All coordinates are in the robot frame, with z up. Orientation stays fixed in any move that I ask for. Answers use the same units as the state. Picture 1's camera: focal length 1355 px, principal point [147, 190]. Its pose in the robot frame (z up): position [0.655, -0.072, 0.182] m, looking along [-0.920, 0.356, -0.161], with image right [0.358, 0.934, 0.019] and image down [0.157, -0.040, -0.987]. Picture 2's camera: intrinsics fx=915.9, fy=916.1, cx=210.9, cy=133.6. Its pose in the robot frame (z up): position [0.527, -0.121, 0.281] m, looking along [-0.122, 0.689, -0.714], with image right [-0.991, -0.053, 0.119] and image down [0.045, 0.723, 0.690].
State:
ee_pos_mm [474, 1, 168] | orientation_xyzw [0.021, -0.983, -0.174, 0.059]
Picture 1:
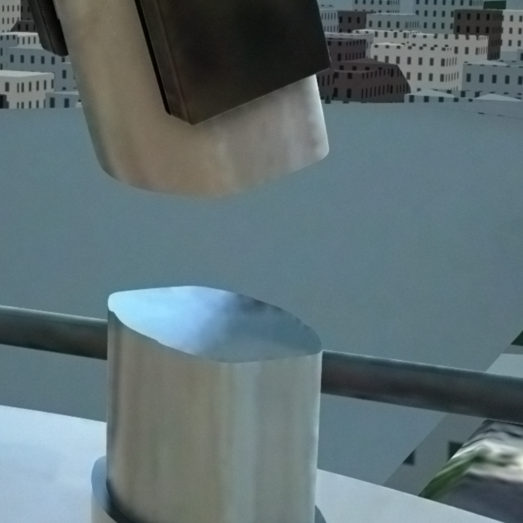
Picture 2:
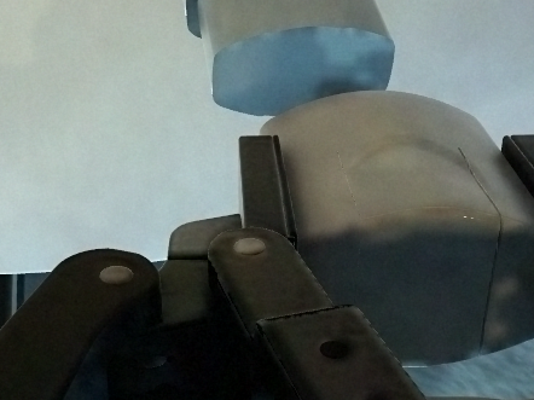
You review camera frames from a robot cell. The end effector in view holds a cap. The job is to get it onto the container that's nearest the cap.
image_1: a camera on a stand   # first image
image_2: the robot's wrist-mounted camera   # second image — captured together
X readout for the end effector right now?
474
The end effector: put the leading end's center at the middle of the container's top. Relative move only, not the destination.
[9, -3, -24]
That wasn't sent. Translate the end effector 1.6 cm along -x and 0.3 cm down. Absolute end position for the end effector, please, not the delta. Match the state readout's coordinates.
[458, 1, 165]
